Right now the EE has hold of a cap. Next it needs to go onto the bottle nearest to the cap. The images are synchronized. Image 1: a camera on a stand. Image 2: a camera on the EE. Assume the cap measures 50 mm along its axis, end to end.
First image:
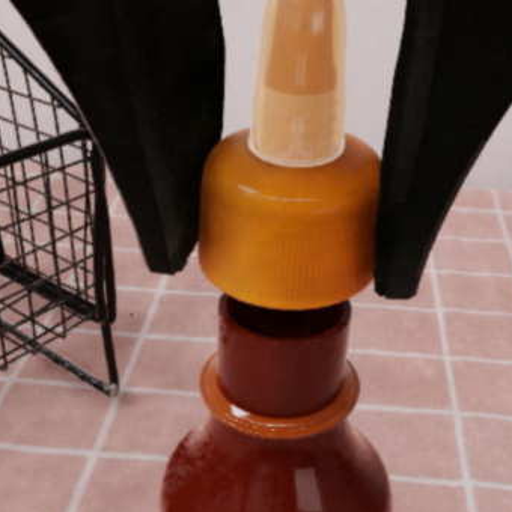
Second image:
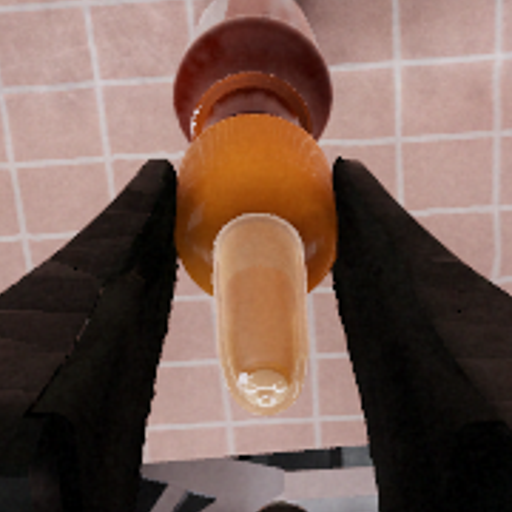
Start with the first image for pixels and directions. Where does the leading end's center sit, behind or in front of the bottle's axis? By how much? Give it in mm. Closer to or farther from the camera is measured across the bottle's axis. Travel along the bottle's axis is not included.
0.0 mm
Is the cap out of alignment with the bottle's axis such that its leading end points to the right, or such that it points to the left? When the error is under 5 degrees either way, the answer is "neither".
neither
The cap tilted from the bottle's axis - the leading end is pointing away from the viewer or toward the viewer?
Away
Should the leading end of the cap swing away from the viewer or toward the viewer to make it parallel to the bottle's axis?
Toward
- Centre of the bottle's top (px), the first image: [285, 303]
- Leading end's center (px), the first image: [288, 257]
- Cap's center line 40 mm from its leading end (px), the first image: [298, 33]
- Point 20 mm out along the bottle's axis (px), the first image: [289, 206]
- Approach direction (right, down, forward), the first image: [-0.04, 0.86, 0.52]
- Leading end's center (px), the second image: [254, 183]
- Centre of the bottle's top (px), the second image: [253, 162]
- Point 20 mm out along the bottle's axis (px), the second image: [253, 208]
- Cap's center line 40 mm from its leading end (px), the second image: [257, 334]
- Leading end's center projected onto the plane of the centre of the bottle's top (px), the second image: [254, 162]
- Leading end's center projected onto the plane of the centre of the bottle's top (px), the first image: [286, 303]
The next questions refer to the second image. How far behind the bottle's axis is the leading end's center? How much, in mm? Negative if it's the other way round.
-0.1
